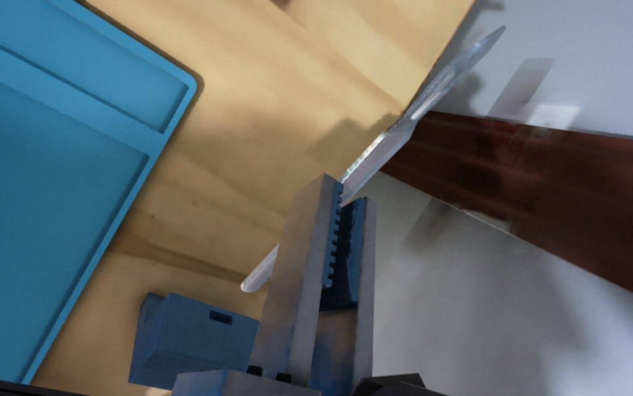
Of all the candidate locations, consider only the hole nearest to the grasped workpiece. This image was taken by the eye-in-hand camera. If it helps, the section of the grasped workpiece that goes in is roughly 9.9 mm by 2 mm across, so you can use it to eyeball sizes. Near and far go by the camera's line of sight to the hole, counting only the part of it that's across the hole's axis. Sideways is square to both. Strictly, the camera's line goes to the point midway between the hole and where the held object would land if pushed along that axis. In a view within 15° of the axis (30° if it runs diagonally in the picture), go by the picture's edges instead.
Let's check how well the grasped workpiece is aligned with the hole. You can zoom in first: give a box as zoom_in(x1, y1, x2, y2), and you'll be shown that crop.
zoom_in(180, 240, 290, 350)
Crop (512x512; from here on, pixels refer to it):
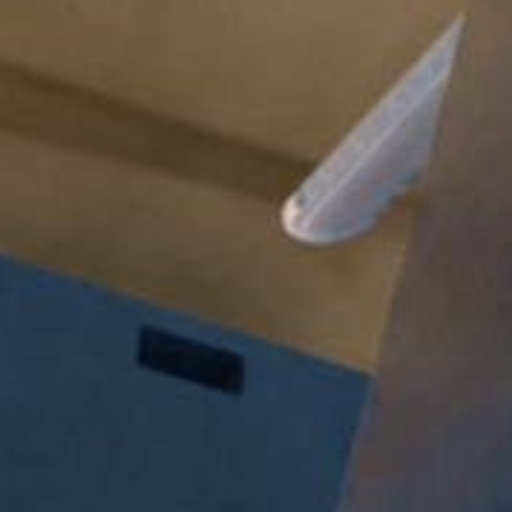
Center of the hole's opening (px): (192, 360)
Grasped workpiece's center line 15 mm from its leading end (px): (378, 160)
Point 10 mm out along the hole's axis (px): (238, 311)
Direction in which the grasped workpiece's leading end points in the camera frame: [-0.60, 0.64, 0.48]
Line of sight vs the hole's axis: 44 deg
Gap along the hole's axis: 23 mm
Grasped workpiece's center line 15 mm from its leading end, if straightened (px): (383, 152)
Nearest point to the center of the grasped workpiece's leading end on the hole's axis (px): (301, 244)
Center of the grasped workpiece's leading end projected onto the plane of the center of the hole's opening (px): (197, 351)

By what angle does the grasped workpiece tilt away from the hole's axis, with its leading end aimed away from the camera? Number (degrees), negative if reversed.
6

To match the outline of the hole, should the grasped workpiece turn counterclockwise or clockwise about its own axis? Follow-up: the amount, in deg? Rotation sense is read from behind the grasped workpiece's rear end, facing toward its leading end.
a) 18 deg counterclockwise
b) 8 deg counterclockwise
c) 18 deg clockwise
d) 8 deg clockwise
d

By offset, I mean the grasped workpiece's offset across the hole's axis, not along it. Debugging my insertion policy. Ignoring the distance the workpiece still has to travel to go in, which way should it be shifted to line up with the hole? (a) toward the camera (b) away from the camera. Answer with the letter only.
a

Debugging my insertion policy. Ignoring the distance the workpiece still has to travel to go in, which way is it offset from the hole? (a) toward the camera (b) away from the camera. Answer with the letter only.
b
